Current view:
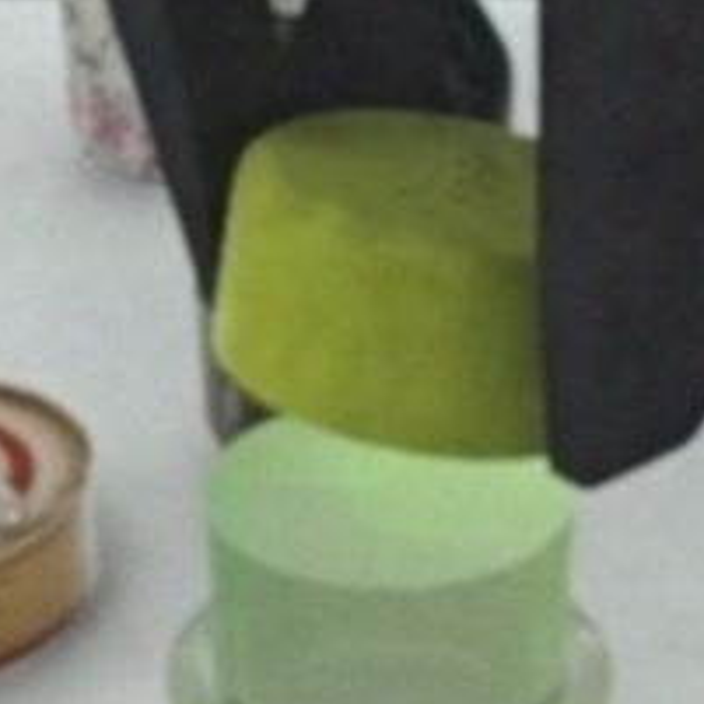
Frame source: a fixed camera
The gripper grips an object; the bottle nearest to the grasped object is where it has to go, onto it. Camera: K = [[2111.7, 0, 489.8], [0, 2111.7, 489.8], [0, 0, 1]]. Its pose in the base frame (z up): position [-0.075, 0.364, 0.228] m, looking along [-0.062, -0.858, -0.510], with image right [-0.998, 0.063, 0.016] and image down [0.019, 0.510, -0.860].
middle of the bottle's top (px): (390, 485)
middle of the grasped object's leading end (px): (425, 361)
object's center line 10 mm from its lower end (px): (448, 230)
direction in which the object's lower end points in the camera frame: [-0.17, 0.87, 0.45]
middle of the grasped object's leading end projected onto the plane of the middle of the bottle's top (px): (425, 430)
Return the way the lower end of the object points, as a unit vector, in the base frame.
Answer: [0.16, 0.05, -0.99]
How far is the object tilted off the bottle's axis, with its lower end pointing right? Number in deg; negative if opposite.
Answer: -9.1
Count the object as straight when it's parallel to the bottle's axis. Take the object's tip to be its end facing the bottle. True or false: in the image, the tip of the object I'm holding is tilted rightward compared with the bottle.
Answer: False
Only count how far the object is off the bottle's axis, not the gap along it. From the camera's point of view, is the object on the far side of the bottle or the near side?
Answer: The far side
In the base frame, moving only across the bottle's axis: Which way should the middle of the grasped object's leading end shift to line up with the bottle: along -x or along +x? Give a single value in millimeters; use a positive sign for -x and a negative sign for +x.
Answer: -2.7
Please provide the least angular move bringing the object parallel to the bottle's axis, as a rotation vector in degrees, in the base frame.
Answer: [-3, 9, 0]
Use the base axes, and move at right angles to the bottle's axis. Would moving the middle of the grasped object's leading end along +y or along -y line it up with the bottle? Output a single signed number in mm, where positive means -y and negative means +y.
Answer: -7.8
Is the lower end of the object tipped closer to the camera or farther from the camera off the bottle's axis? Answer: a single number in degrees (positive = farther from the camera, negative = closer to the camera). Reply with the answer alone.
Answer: -3.0
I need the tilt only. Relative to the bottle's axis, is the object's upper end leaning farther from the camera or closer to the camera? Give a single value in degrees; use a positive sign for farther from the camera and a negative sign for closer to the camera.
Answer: 3.0
